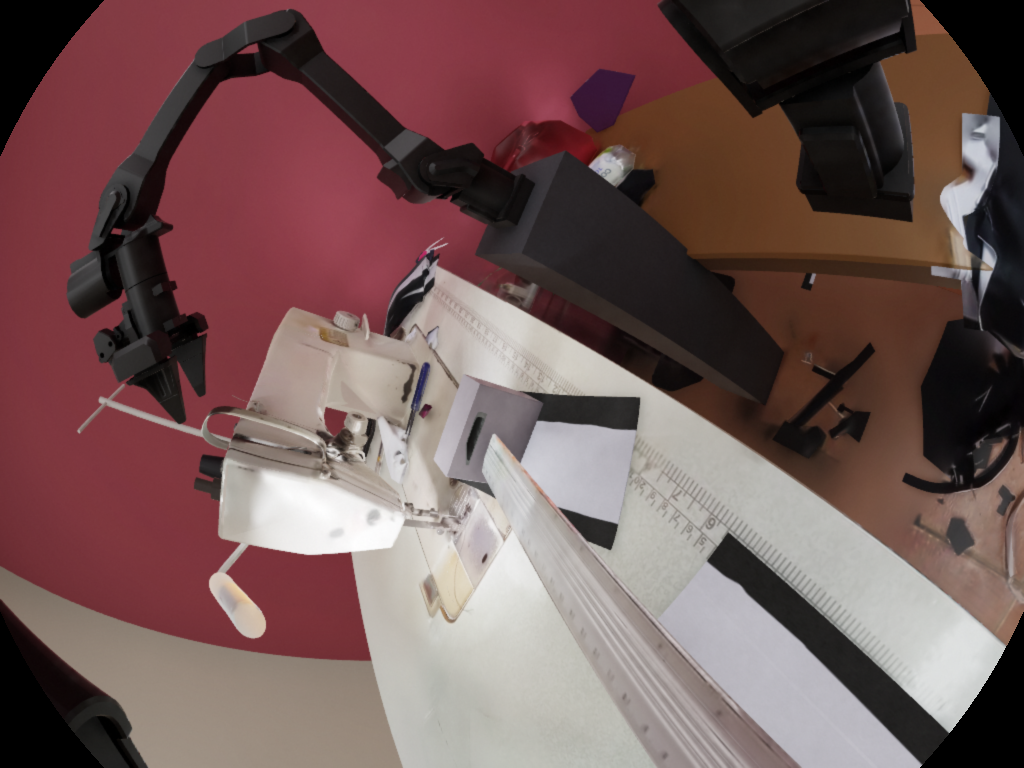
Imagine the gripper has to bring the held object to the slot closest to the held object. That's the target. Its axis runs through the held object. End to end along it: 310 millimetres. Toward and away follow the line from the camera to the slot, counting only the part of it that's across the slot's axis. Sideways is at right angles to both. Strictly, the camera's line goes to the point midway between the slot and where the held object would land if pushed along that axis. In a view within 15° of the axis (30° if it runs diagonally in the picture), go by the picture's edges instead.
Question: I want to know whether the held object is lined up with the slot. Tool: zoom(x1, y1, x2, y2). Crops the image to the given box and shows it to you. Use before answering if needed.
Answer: zoom(430, 390, 570, 530)
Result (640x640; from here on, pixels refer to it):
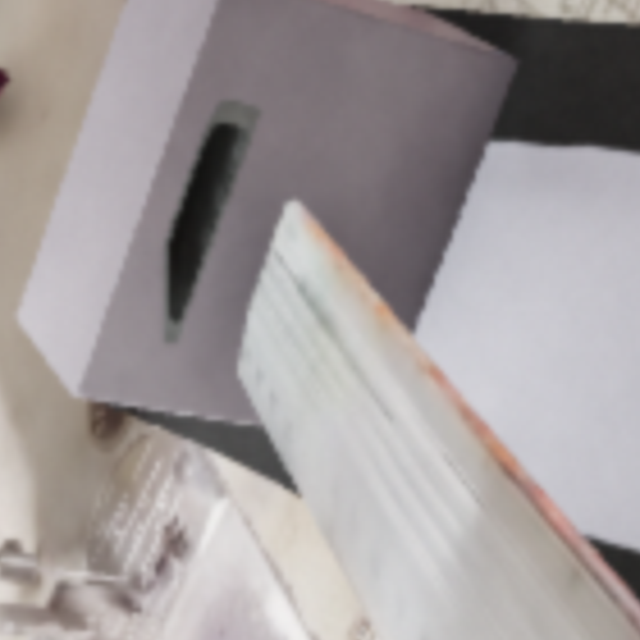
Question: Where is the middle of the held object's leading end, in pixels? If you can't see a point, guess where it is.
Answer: [263, 286]
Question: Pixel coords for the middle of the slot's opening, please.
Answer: [195, 223]
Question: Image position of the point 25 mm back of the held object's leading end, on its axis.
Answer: [298, 339]
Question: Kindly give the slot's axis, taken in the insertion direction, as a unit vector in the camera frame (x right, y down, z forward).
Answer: [-0.47, -0.24, 0.85]
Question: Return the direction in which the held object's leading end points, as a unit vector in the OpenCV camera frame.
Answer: [-0.25, -0.14, 0.96]
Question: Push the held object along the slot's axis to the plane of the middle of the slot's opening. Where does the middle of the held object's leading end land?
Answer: [232, 256]
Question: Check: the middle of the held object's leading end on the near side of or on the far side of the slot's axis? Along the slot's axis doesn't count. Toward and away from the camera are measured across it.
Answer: Far side
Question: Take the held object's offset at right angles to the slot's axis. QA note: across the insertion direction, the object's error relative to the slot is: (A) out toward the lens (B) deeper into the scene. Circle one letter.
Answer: B
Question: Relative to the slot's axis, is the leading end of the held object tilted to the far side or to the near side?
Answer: Far side
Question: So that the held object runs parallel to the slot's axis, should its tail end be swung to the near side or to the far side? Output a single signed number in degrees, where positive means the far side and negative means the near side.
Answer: +14
